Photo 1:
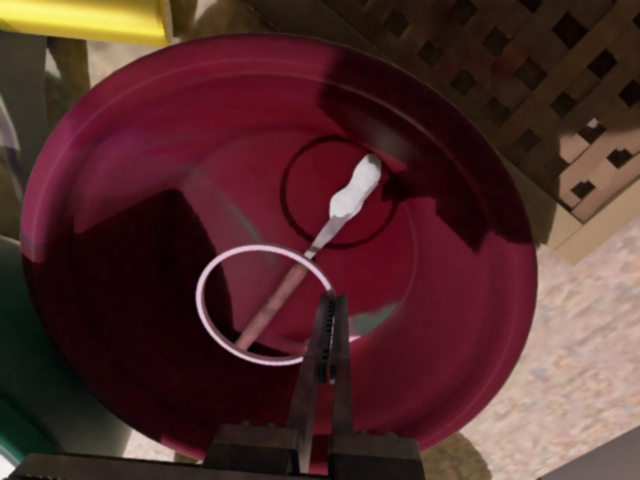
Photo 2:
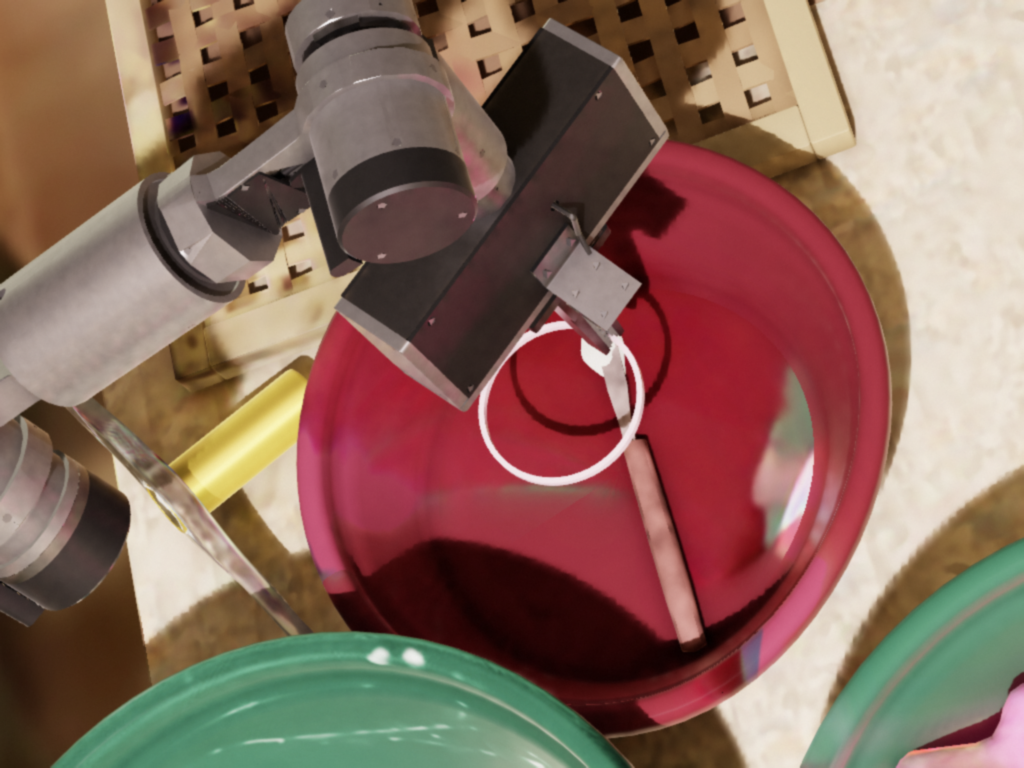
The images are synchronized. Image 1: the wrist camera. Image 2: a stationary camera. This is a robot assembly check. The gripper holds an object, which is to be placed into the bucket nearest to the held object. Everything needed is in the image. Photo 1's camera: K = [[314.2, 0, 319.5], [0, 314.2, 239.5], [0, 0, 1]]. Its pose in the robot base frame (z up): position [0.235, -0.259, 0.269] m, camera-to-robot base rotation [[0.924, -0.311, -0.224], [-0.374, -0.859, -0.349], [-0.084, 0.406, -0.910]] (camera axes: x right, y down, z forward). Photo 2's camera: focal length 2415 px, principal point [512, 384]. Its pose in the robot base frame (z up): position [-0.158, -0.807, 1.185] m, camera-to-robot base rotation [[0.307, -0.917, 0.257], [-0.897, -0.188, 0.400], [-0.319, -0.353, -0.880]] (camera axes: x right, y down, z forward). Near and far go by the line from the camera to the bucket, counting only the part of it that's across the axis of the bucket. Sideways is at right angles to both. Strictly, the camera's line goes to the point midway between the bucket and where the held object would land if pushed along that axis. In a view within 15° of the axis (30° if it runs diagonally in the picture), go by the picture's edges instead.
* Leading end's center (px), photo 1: [267, 306]
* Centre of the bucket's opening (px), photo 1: [265, 321]
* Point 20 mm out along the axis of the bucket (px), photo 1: [257, 343]
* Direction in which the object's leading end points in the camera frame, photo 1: [0.10, -0.40, 0.91]
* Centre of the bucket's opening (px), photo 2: [581, 425]
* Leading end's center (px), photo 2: [562, 403]
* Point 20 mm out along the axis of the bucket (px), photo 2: [569, 412]
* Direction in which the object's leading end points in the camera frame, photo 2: [0.33, 0.34, 0.88]
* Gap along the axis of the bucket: 3.6 mm
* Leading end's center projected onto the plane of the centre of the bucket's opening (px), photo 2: [564, 406]
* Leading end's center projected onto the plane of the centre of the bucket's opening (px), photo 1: [269, 303]
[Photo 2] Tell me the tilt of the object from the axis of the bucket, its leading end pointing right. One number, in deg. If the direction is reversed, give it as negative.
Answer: 1
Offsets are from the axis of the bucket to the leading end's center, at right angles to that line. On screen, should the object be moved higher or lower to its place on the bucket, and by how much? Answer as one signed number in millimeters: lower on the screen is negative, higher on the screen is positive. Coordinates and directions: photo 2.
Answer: -11.6 mm
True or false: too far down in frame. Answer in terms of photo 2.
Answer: False
